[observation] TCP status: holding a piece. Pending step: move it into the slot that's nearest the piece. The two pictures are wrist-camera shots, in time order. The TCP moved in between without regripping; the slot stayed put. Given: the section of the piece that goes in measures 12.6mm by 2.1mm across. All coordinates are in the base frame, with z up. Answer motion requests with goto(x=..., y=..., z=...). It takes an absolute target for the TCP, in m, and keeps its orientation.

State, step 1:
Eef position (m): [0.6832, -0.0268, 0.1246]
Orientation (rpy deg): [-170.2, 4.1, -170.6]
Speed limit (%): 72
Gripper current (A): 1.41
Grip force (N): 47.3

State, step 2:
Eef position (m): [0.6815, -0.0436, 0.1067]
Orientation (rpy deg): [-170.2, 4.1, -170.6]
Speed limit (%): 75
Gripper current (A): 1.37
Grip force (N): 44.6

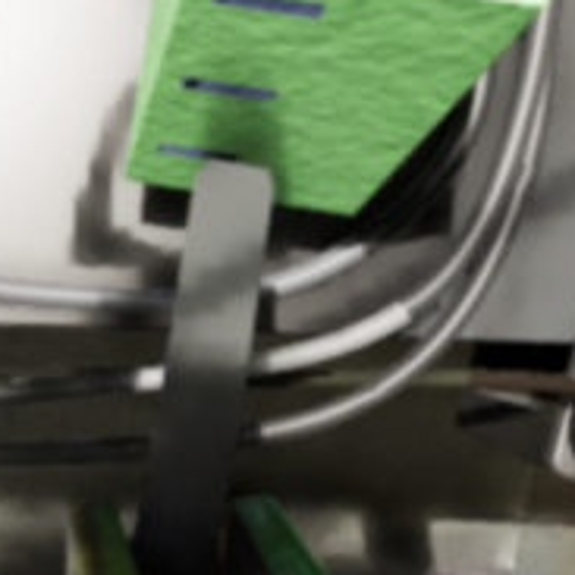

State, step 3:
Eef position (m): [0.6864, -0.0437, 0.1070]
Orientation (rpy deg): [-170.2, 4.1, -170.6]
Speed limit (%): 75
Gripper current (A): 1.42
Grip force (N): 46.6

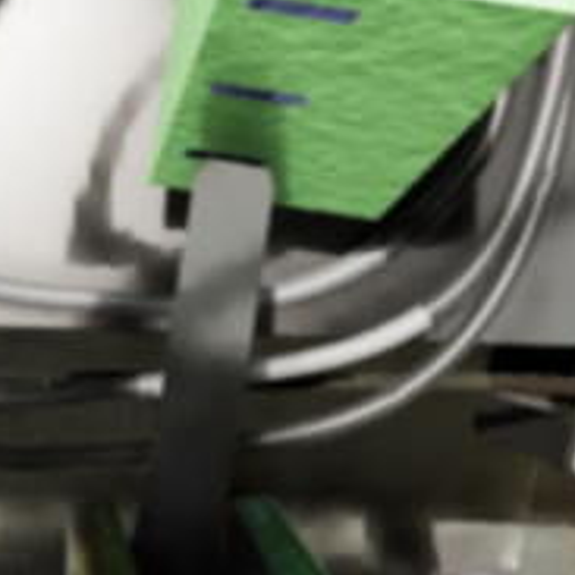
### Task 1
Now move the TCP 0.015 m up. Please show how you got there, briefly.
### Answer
Now at [0.6864, -0.0437, 0.1070]
Move by [0.0000, 0.0000, 0.0150]
x: 0.6864 + 0.0000 = 0.6864
y: -0.0437 + 0.0000 = -0.0437
z: 0.1070 + 0.0150 = 0.1220
Answer: goto(x=0.6864, y=-0.0437, z=0.1220)

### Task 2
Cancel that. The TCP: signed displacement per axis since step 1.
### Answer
[0.0032, -0.0169, -0.0176]

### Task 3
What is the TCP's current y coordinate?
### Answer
-0.0437 m
